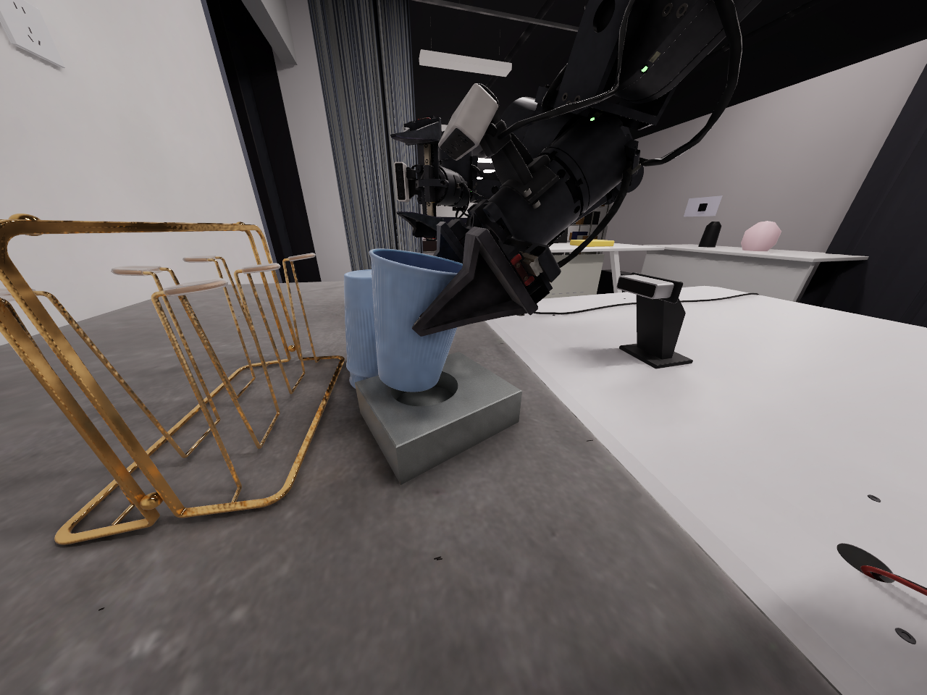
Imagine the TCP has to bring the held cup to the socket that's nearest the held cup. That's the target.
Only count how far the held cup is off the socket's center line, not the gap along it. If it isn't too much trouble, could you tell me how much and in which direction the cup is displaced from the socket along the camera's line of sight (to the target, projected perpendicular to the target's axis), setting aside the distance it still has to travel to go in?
8.8 mm away from the camera
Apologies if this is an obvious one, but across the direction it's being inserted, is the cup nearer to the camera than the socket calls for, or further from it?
further
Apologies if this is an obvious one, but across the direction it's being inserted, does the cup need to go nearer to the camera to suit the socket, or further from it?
nearer
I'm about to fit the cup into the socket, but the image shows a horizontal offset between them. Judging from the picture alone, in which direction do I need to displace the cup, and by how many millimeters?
Right, 13.6 mm.
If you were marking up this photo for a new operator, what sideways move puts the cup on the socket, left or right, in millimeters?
Right, 13.6 mm
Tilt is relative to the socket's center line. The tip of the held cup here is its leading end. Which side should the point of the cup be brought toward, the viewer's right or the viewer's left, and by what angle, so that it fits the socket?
The viewer's right, 11°
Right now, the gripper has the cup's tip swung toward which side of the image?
Left
